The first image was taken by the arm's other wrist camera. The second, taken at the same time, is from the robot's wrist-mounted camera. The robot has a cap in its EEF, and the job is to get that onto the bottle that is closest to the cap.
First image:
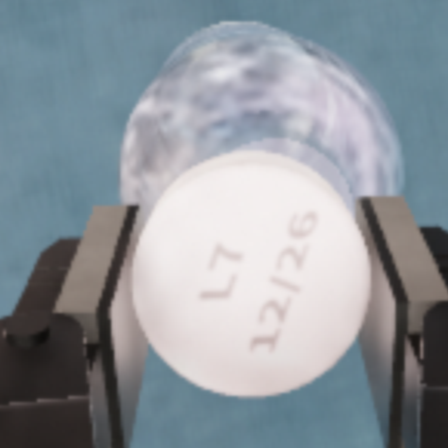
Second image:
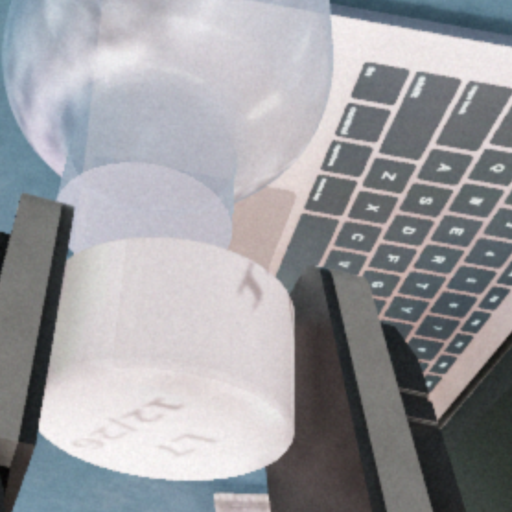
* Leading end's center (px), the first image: (250, 258)
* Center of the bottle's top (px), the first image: (274, 217)
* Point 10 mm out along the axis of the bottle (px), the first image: (279, 230)
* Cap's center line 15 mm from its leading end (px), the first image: (252, 278)
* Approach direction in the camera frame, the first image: [0.00, -0.20, 0.98]
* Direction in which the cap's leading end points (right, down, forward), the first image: [0.04, -0.13, 0.99]
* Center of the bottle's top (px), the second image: (141, 226)
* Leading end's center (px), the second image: (169, 308)
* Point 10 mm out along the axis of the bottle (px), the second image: (133, 280)
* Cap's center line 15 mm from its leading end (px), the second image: (158, 415)
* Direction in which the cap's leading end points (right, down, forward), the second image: [0.12, -0.78, 0.62]
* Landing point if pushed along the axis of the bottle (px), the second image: (179, 222)
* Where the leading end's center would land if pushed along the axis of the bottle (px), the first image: (245, 236)

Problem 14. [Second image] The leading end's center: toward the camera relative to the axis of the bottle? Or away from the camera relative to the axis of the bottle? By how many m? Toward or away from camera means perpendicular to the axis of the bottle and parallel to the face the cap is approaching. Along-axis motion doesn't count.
Toward, 0.0019 m

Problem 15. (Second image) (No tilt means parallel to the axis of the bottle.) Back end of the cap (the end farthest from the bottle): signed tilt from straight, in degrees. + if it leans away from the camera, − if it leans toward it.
4°

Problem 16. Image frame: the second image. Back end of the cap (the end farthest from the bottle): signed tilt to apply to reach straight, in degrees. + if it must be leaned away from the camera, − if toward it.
-4°

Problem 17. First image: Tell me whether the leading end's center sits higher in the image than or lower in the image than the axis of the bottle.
Lower

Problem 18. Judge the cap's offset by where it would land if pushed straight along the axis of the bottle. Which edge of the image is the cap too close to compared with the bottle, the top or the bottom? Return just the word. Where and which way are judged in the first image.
bottom
